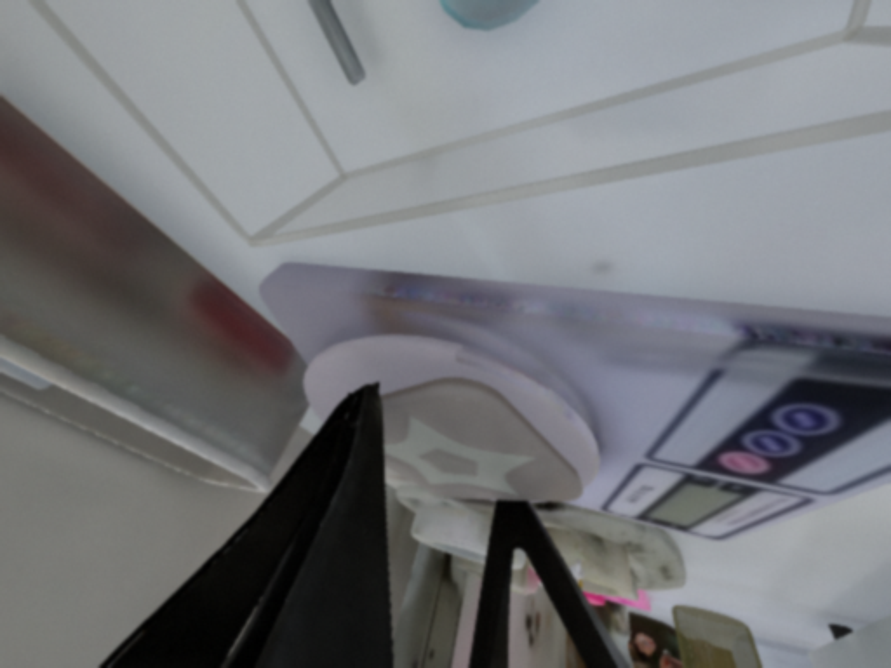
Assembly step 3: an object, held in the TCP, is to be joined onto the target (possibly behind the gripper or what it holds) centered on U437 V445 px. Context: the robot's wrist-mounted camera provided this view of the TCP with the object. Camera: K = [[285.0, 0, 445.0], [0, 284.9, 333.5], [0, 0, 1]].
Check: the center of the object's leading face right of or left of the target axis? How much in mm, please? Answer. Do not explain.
Right, 6 mm

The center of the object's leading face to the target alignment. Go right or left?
Left

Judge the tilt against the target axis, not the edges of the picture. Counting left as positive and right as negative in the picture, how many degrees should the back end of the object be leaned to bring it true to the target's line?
3°

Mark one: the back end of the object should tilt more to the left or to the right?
left

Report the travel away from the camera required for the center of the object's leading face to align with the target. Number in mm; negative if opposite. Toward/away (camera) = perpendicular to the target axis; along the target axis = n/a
16

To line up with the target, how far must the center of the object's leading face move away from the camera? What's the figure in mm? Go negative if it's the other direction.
16

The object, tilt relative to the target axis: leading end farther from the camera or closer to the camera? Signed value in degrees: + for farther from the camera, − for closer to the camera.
0

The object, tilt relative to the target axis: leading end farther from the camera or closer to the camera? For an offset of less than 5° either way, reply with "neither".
neither

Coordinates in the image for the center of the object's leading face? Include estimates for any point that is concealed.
(453, 446)

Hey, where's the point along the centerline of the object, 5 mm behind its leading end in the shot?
(450, 459)

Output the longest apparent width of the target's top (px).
310 px

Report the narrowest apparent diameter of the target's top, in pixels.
129 px

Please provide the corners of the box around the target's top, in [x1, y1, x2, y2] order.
[302, 345, 600, 504]

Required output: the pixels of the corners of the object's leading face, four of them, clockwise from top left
(324, 410), (476, 365), (591, 483), (442, 484)

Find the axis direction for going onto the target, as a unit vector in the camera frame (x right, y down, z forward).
[0.27, -0.69, 0.67]

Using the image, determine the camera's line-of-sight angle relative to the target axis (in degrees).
69°

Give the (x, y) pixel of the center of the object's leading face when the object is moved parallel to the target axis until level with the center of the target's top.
(456, 435)

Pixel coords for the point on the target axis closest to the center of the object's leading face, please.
(434, 455)
